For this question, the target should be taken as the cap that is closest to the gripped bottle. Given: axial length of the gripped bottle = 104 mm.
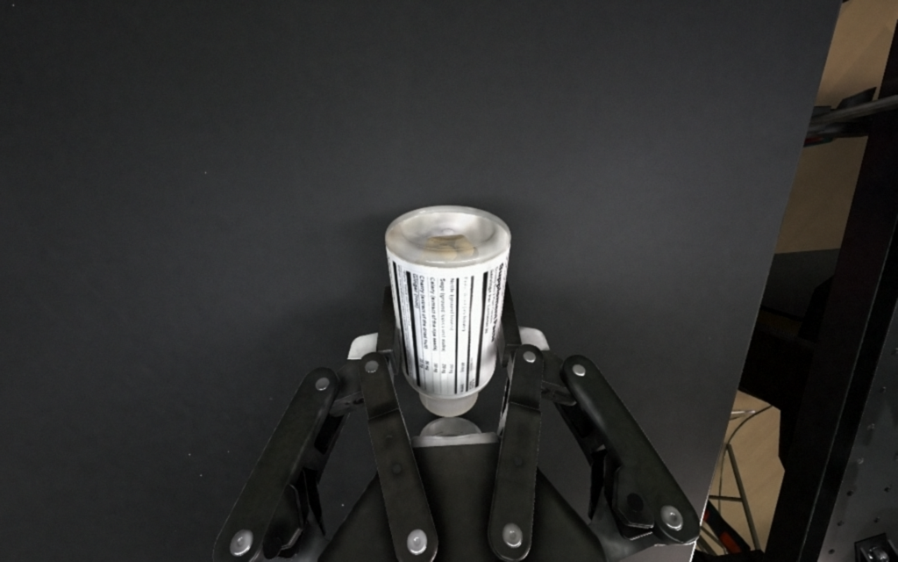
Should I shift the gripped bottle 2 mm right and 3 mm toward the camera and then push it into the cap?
No. That move goes the wrong way. Swing the gripped bottle's rear end 21° away from the camera, pivoting on its leading end. Shift the gripped bottle 2 mm right and 3 mm away from the camera. Then slide it straight in.
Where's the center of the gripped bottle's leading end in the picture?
[448, 389]
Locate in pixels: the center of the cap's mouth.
[451, 437]
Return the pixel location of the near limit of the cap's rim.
[451, 459]
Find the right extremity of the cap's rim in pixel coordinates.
[479, 437]
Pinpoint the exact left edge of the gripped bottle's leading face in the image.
[419, 389]
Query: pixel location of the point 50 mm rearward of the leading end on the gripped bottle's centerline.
[448, 327]
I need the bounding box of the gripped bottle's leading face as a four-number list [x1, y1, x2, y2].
[419, 366, 478, 416]
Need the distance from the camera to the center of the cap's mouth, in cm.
21.7 cm
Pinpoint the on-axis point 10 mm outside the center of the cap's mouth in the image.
[451, 423]
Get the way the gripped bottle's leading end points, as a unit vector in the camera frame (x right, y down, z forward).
[0.00, 0.82, 0.57]
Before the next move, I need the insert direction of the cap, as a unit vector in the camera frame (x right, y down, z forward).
[0.00, 0.97, 0.23]
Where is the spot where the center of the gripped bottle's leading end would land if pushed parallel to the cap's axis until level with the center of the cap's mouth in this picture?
[448, 441]
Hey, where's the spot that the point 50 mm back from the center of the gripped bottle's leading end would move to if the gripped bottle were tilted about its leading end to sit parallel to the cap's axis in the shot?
[448, 308]
